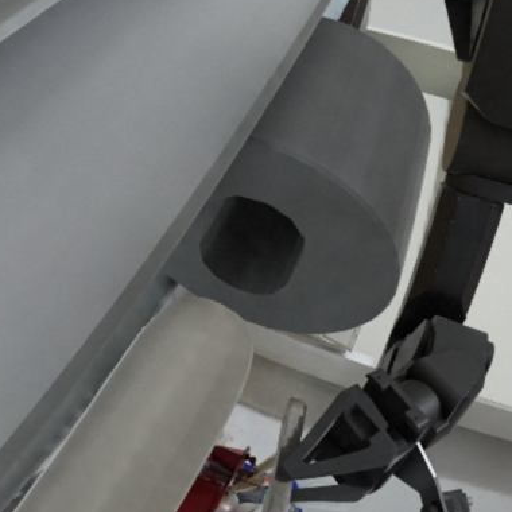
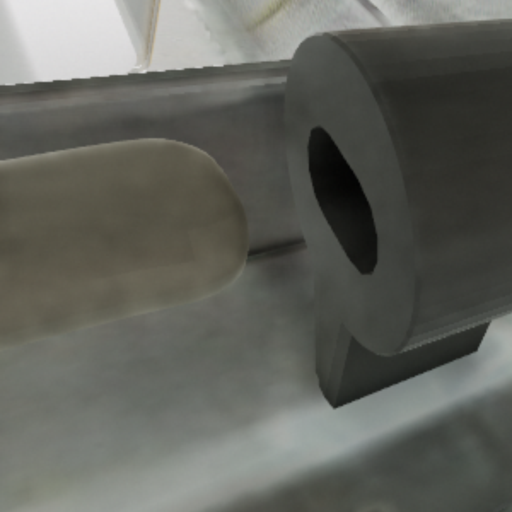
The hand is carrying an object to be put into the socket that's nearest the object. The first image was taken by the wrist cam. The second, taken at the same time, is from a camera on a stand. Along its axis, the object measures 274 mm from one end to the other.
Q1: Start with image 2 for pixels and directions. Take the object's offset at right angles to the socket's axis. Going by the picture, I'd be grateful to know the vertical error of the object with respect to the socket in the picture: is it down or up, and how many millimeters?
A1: Up, 2.4 mm
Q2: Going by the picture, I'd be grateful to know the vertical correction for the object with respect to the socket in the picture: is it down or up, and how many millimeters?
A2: Down, 2.4 mm
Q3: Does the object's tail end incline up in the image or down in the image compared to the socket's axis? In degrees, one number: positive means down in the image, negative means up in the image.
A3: +2.2
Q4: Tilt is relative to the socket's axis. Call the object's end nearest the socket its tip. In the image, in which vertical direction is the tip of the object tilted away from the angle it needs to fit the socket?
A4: Up
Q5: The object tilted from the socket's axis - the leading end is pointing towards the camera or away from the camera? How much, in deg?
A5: away, 1.4 degrees
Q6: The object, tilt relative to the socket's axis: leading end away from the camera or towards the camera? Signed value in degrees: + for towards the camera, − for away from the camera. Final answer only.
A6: -1.4
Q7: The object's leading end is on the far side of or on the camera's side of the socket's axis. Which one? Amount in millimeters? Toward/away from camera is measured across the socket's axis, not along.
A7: far side, 1.3 mm
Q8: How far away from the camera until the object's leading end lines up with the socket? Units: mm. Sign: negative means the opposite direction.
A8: -1.3
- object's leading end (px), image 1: (216, 320)
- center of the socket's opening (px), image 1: (248, 250)
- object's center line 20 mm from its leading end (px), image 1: (145, 439)
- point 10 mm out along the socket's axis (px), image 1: (222, 300)
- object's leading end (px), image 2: (234, 204)
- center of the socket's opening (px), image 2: (340, 199)
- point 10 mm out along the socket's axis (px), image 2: (274, 213)
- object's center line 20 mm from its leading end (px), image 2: (71, 242)
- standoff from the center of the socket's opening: 14.7 mm
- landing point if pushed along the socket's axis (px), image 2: (333, 185)
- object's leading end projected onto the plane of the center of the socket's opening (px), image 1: (255, 244)
